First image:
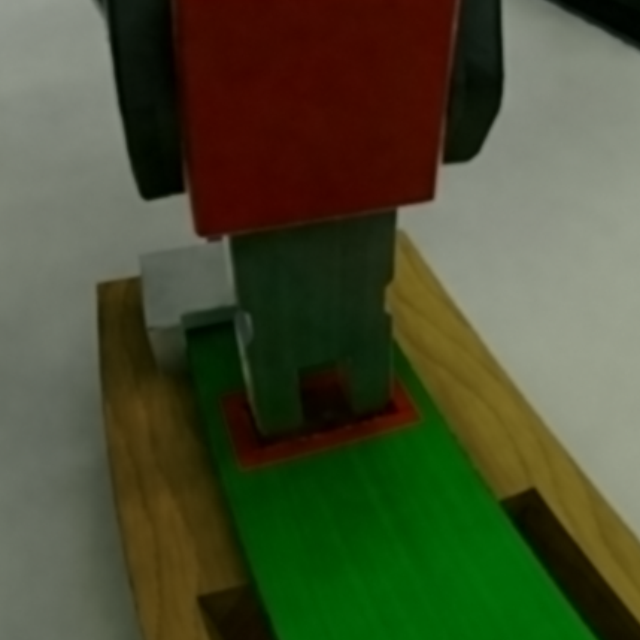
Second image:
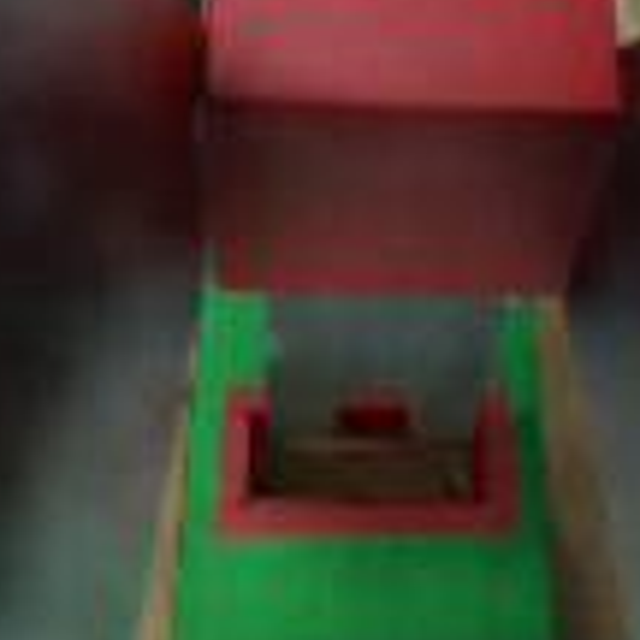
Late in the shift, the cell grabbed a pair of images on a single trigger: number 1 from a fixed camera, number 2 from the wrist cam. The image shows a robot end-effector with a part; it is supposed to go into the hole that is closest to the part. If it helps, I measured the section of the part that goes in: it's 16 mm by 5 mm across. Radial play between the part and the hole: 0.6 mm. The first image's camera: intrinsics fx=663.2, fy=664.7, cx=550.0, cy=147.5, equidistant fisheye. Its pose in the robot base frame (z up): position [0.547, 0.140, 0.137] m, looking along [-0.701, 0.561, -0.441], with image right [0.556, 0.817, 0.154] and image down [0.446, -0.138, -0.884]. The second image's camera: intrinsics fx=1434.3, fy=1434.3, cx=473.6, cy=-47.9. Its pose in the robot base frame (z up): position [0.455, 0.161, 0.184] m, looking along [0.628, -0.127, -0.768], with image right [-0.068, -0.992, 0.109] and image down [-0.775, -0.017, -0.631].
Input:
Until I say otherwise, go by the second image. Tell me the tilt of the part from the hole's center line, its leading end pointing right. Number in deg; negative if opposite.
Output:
0.5
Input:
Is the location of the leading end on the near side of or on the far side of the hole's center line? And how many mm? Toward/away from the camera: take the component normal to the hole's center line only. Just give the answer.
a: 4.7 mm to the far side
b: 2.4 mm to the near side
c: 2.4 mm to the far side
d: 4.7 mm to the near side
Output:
c
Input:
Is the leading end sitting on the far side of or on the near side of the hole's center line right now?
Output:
Far side
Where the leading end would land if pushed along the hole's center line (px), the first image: [323, 424]
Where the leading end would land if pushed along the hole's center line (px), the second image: [369, 426]
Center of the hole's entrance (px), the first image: [318, 410]
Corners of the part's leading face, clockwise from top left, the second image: [279, 401], [460, 403], [461, 444], [277, 444]
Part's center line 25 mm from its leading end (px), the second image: [387, 275]
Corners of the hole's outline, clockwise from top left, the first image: [243, 407], [374, 374], [394, 411], [257, 447]
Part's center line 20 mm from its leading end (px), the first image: [312, 293]
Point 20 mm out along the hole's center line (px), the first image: [306, 284]
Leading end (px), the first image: [322, 420]
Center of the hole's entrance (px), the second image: [367, 456]
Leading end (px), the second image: [370, 423]
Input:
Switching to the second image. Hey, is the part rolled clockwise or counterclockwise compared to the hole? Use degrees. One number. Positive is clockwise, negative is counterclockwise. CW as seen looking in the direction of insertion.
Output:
0.6
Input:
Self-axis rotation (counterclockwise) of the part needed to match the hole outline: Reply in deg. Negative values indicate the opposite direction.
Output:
0.6
